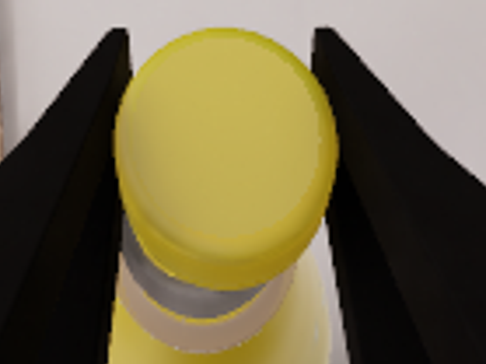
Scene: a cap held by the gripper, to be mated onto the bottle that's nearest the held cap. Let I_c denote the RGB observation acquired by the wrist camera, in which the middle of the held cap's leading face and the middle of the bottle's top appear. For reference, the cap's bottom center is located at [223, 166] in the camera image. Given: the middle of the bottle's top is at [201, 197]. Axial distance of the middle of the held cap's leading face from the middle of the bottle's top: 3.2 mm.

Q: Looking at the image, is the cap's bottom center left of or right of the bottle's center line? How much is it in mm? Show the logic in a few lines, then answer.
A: Bottom at [223, 166], bottle at [201, 197]
Gap along the axis ≈ 3.2 mm
Pushed straight on, it lands at [223, 174]
Its miss has a component of 21.6 px right
Scale that way ≈ 6.52 px/mm
Offset = 21.6 / 6.52 = 3.3 mm
Answer: 3.3 mm right
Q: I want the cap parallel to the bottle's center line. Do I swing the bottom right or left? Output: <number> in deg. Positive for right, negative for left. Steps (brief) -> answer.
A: Bottom at [223, 166]
10 mm back along its center line: [224, 146]
If it were straight, that would be at [225, 140]
The difference has a component of 0.5 px left
At about 7.1 px/mm, that's 0.5 / 7.1 = 0.1 mm
Its top leans asin(0.1 / 10) = 1° that way, so its bottom points right
Answer: -1
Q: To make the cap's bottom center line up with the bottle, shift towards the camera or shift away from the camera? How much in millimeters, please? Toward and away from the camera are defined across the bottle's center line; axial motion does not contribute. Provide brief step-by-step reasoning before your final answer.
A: Bottom at [223, 166], bottle at [201, 197]
Gap along the axis ≈ 3.2 mm
Pushed straight on, it lands at [223, 174]
Its miss has a component of 24.7 px away from the camera
Scale that way ≈ 7.1 px/mm
Offset = 24.7 / 7.1 = 3.5 mm
Answer: 3.5 mm towards
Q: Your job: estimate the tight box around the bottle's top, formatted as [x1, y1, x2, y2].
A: [116, 112, 285, 300]
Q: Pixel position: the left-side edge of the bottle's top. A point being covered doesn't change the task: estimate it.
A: [116, 194]
